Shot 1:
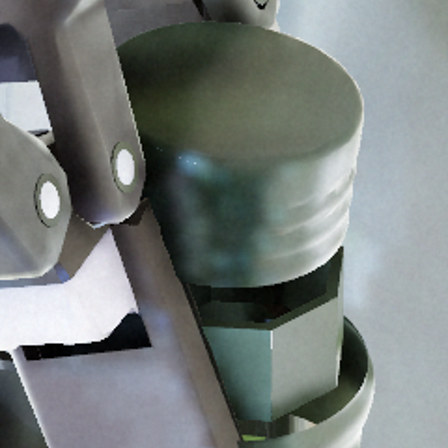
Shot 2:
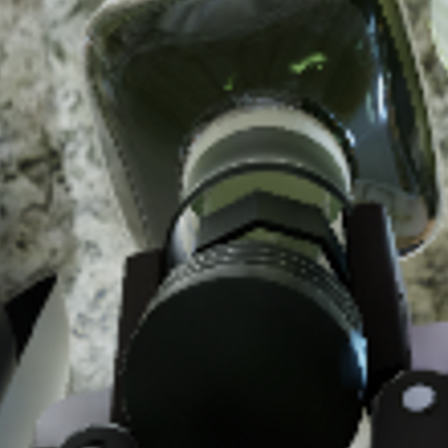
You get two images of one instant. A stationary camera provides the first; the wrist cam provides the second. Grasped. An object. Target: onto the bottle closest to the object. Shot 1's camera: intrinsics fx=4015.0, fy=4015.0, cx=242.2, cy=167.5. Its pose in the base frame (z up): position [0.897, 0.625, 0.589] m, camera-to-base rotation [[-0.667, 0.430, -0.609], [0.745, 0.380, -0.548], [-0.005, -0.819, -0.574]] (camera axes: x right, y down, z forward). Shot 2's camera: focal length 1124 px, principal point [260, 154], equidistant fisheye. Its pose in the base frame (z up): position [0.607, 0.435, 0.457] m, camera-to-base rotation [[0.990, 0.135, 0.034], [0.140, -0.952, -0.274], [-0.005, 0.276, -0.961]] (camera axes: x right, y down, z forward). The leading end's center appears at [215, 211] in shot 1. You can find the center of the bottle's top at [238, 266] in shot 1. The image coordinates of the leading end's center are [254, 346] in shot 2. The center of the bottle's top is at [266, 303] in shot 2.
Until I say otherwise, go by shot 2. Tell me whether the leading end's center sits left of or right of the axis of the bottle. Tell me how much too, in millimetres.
Left, 1.7 mm
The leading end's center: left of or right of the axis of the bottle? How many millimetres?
Left, 1.7 mm
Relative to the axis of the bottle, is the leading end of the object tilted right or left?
Right
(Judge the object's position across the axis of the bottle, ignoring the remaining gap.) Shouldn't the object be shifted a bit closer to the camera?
Yes
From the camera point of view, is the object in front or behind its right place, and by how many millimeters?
Behind, 4.4 mm
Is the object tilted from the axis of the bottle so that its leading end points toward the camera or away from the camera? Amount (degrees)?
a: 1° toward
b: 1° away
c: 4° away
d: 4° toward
c
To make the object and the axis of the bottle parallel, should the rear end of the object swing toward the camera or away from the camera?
Away
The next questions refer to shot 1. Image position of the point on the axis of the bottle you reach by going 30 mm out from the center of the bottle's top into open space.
[237, 52]
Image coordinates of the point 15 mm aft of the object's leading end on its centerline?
[228, 104]
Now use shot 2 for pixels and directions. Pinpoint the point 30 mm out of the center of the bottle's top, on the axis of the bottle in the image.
[266, 404]
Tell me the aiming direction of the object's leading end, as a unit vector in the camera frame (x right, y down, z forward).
[0.09, -0.20, 0.98]
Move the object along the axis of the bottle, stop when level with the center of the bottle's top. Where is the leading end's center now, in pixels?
[254, 331]
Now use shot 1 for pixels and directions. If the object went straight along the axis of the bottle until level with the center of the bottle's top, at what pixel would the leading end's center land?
[215, 246]
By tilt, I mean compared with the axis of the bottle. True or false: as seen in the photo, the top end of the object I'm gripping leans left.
False
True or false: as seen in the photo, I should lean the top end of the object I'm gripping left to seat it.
True
